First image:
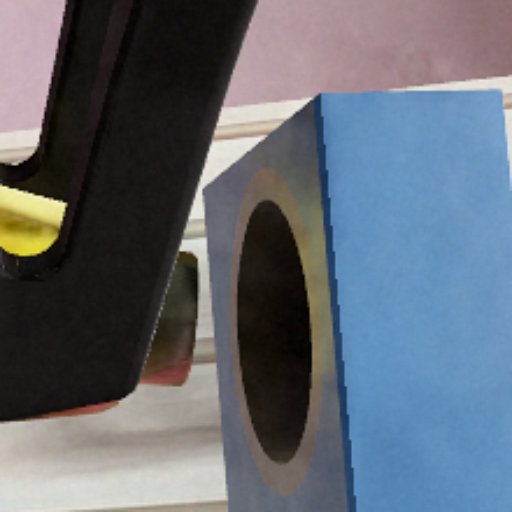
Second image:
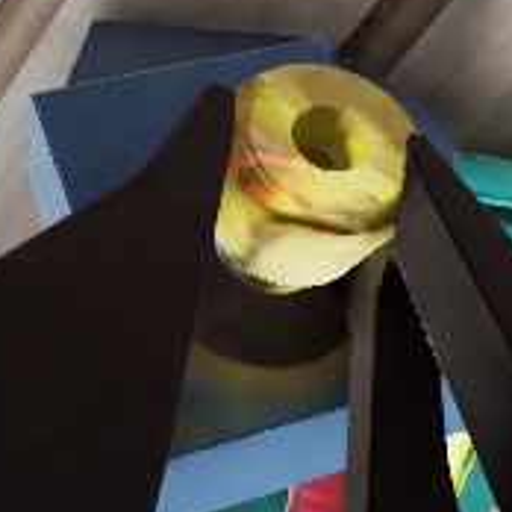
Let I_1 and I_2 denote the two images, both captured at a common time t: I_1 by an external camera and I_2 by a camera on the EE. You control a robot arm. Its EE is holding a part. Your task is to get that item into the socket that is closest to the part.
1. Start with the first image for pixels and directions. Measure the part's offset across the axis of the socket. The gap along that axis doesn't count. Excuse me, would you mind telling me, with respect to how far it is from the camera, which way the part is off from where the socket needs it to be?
Too near the camera

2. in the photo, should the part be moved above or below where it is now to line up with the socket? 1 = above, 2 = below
2

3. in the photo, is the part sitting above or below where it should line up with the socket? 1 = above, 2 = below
1

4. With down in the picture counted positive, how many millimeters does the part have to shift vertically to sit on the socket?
1.7 mm

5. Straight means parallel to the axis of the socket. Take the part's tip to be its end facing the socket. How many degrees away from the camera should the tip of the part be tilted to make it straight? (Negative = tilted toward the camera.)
6°

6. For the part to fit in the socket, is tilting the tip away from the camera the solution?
Yes

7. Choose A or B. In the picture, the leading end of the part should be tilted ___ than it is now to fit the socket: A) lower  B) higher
B

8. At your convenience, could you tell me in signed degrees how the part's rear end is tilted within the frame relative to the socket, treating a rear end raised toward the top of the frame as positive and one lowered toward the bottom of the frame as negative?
+7°

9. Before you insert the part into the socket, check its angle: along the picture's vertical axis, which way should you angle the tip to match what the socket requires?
Up
